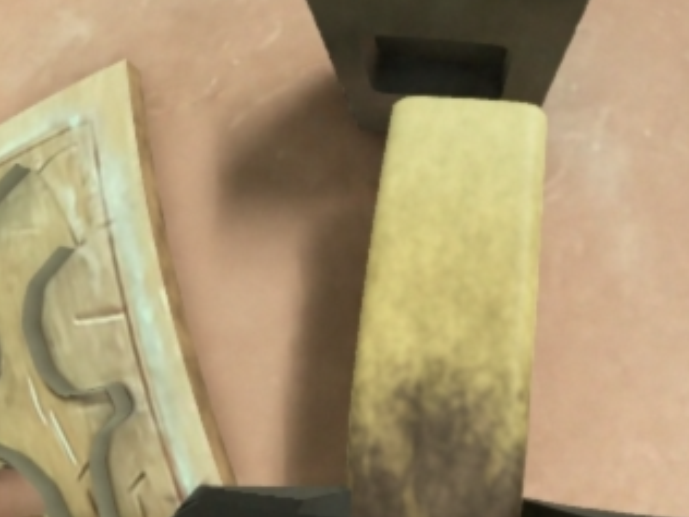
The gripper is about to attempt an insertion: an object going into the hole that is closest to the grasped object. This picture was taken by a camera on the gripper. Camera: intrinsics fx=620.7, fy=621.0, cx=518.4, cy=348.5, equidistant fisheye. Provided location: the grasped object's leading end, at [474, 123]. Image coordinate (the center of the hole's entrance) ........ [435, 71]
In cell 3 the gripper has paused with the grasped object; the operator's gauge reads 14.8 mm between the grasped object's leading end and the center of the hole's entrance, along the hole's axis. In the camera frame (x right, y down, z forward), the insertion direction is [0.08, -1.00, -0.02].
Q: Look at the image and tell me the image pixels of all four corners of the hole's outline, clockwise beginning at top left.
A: [355, 34], [515, 46], [500, 103], [372, 93]

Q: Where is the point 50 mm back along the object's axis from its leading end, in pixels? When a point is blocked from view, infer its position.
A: [454, 315]

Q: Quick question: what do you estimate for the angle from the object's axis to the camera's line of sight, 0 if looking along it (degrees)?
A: 70°

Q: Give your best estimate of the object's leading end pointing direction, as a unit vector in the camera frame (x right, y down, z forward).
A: [0.09, -1.00, 0.00]

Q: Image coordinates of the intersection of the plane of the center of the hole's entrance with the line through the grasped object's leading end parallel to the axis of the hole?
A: [479, 72]

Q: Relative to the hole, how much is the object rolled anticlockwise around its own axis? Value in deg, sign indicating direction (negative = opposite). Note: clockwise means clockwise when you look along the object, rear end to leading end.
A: +7

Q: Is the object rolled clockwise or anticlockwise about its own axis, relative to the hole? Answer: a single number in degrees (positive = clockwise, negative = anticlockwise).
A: -7

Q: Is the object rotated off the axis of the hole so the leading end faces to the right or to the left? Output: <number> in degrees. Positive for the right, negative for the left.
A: +1

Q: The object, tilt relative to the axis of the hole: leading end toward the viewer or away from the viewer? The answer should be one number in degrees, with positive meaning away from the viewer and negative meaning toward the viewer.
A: +1

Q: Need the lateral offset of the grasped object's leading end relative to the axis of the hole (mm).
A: 11.8 mm
